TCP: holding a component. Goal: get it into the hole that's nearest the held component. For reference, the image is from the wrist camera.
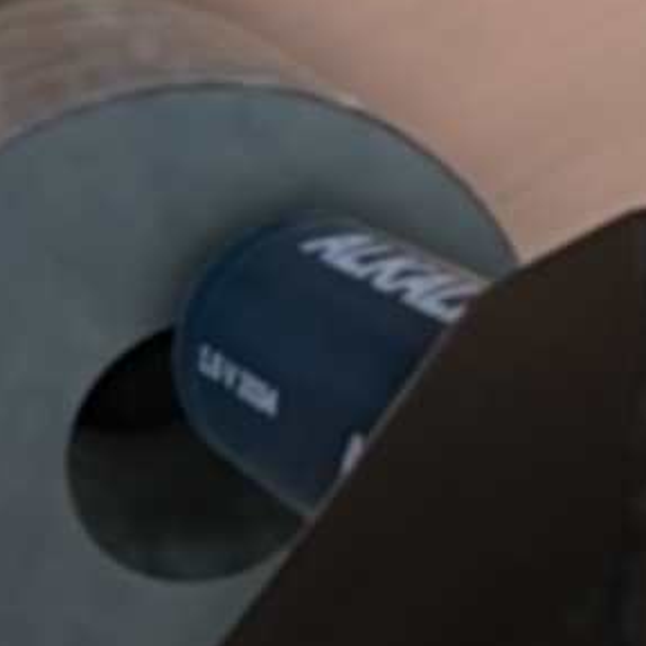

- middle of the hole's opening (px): (204, 452)
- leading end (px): (293, 337)
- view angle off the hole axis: 21°
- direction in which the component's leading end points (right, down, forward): [-0.57, -0.11, 0.82]
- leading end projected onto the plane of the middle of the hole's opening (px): (280, 321)
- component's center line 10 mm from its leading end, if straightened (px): (336, 389)
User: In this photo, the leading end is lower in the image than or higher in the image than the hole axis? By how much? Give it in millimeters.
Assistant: 7 mm higher
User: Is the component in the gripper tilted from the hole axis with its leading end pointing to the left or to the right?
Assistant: left
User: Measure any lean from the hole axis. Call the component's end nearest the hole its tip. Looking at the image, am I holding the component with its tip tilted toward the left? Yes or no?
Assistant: Yes
